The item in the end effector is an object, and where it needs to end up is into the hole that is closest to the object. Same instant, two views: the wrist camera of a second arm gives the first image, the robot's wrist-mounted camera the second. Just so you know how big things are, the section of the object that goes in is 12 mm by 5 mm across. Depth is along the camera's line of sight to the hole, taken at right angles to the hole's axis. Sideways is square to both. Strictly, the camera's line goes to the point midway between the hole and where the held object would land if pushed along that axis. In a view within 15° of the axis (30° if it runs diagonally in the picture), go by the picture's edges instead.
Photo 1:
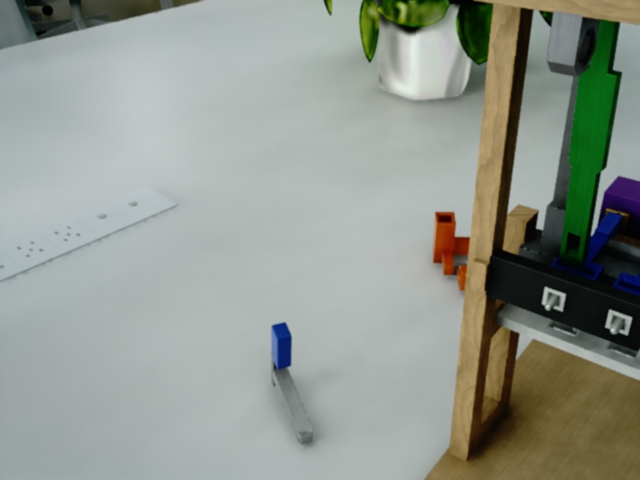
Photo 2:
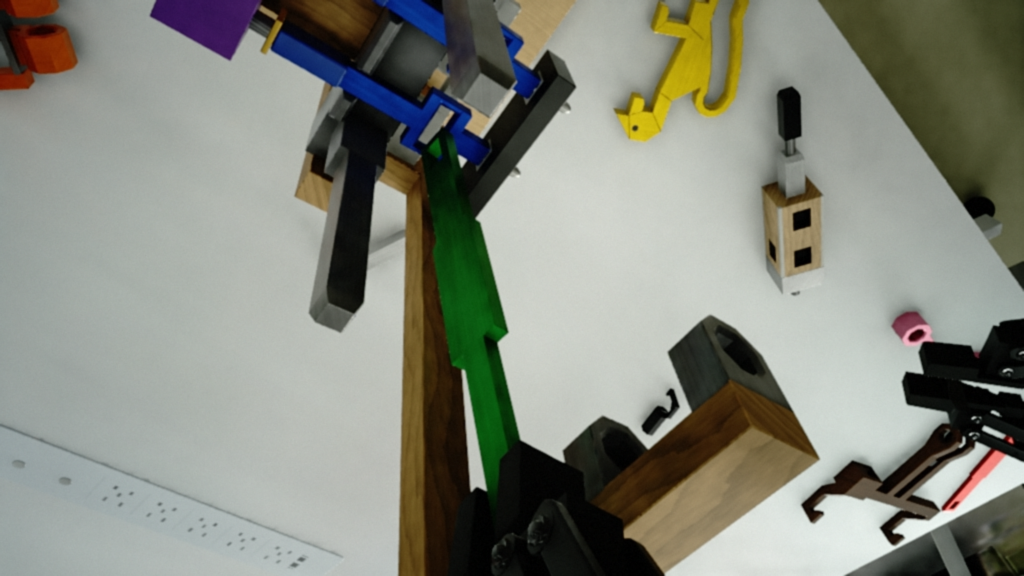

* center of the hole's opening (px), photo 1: x=576, y=266
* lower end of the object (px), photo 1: x=572, y=264
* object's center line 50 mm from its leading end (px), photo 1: x=585, y=178
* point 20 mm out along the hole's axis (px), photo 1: x=583, y=231
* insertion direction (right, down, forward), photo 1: [0.02, 0.85, 0.53]
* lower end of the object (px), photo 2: x=435, y=137
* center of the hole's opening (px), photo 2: x=436, y=130
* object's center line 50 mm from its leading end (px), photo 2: x=453, y=222
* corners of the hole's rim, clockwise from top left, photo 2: x=441, y=104, x=458, y=114, x=431, y=155, x=414, y=145
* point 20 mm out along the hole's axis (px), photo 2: x=437, y=157
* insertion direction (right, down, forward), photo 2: [-0.11, -0.61, 0.78]
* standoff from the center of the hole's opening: 0.9 mm
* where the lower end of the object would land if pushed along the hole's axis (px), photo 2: x=435, y=136
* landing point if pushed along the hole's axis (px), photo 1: x=571, y=266
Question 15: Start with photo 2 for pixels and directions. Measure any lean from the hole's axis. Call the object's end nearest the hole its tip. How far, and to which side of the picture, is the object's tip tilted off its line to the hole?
5° to the left
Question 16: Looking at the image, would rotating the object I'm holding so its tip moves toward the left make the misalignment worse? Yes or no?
Yes
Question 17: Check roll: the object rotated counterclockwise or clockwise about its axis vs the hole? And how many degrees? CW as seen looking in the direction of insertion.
clockwise, 7 degrees
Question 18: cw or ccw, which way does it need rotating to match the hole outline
ccw
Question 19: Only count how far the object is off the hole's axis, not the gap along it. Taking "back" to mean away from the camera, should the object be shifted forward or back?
forward
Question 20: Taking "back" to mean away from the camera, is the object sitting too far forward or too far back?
too far back
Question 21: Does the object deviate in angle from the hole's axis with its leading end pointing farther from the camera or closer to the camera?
closer
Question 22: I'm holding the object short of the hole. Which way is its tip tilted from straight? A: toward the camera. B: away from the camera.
A
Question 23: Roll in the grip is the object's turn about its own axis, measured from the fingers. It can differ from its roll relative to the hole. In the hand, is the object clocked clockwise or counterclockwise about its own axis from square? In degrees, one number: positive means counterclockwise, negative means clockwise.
-7
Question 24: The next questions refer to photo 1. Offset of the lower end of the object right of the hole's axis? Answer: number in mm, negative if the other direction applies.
-2.3
